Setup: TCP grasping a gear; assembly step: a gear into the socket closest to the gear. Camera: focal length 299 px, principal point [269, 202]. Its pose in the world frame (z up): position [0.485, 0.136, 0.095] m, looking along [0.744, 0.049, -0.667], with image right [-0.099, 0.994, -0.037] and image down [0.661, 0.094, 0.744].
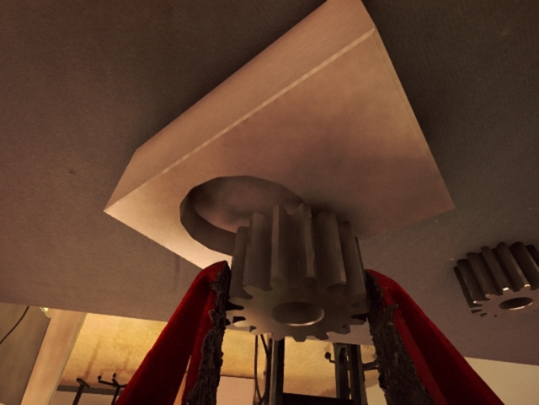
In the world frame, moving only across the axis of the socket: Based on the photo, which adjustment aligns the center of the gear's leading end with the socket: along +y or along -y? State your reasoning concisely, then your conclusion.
Move right ≈ -17.2 mm, along [-0.08, 1.00, 0.00]
Move to the far side ≈ -7.8 mm, along [1.00, 0.08, 0.00]
y: -17.2 × 1.0 + -7.8 × 0.08 = -17.8 mm
Final answer: -y
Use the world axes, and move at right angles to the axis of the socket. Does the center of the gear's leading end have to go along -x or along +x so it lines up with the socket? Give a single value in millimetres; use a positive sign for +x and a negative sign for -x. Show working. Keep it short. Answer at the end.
Move right ≈ -17.2 mm, along [-0.08, 1.00, 0.00]
Move to the far side ≈ -7.8 mm, along [1.00, 0.08, 0.00]
x: -17.2 × -0.08 + -7.8 × 1.0 = -6.4 mm
Final answer: -6.4
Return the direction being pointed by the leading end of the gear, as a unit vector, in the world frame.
[0.06, 0.00, -1.00]
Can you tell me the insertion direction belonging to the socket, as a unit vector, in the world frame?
[0.00, 0.00, -1.00]
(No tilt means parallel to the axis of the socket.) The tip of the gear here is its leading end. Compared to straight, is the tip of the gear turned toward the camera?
No
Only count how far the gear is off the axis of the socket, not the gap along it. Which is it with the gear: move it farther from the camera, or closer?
Move it closer to the camera, 7.8 mm.
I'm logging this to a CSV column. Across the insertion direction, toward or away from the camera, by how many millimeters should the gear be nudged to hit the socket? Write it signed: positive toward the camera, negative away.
7.8
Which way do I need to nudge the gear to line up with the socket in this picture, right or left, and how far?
Left, 17.2 mm
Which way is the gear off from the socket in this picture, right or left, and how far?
Right, 17.2 mm
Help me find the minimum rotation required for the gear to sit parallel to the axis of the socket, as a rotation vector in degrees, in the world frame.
[0, 3, 0]
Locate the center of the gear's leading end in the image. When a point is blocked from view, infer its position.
[294, 244]
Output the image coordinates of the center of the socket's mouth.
[245, 223]
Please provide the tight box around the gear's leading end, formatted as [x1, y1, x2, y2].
[234, 202, 357, 276]
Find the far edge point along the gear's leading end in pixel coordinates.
[290, 277]
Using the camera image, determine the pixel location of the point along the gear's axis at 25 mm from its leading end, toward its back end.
[297, 314]
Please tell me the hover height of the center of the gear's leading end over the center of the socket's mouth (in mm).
2.5 mm
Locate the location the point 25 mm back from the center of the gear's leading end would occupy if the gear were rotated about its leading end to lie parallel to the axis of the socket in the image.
[296, 316]
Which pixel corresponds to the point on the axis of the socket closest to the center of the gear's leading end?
[245, 229]
